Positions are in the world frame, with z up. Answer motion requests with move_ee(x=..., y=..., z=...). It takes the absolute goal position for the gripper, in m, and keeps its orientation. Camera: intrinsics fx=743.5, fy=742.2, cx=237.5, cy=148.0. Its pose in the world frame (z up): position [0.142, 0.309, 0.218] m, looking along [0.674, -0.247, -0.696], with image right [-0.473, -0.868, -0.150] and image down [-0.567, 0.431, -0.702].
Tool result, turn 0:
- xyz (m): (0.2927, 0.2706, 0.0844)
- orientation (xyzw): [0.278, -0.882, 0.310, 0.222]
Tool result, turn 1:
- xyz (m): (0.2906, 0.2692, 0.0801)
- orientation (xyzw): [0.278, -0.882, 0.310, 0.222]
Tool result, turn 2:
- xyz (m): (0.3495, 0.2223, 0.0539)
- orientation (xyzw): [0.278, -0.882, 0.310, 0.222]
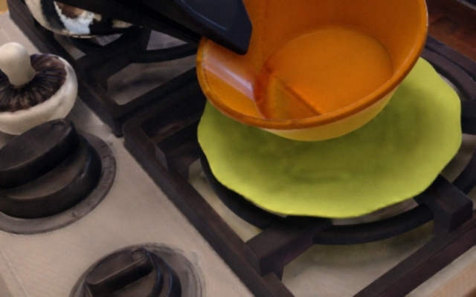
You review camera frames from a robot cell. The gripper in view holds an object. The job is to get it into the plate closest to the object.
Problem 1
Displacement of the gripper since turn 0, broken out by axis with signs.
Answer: (0.0568, -0.0483, -0.0305)

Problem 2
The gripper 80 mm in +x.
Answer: move_ee(x=0.4295, y=0.2223, z=0.0539)
